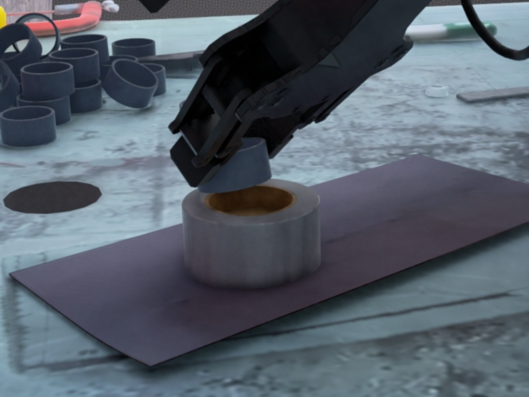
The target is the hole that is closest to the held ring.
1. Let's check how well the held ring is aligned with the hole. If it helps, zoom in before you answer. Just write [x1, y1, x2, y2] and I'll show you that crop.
[130, 70, 320, 260]
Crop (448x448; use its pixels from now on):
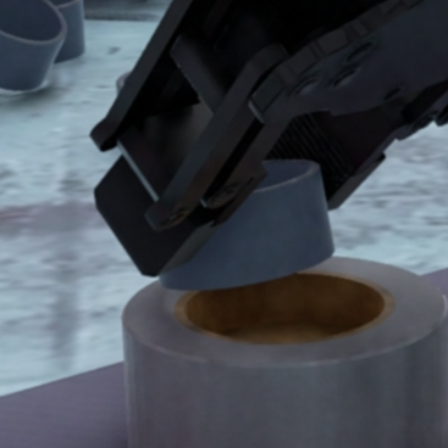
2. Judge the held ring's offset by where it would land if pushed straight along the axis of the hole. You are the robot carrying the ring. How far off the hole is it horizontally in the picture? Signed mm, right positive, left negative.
-6 mm
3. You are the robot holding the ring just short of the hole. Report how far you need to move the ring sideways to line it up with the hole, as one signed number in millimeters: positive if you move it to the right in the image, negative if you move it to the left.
+6 mm
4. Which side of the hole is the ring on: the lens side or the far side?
the far side
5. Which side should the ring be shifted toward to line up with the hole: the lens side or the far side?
the lens side
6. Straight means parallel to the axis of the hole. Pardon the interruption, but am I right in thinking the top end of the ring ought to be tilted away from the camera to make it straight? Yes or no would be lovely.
No
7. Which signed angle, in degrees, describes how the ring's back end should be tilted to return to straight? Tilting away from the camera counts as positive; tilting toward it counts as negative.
-7°
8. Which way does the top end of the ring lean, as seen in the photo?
Left
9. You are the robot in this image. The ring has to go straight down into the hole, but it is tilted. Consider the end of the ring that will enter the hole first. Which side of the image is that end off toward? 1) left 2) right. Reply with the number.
2
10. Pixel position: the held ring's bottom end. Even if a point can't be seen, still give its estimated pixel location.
[247, 265]
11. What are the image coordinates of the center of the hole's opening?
[284, 305]
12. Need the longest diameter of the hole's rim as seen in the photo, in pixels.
200
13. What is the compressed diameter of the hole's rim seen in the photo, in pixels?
67
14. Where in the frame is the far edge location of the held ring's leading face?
[248, 247]
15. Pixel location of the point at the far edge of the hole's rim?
[282, 273]
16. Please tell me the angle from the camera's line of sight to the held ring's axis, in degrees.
78
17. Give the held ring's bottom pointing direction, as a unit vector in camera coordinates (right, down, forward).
[0.18, 0.96, 0.22]
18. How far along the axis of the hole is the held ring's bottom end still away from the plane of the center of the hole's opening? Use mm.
5 mm
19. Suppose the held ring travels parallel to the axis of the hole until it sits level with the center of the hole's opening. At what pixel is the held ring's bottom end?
[248, 294]
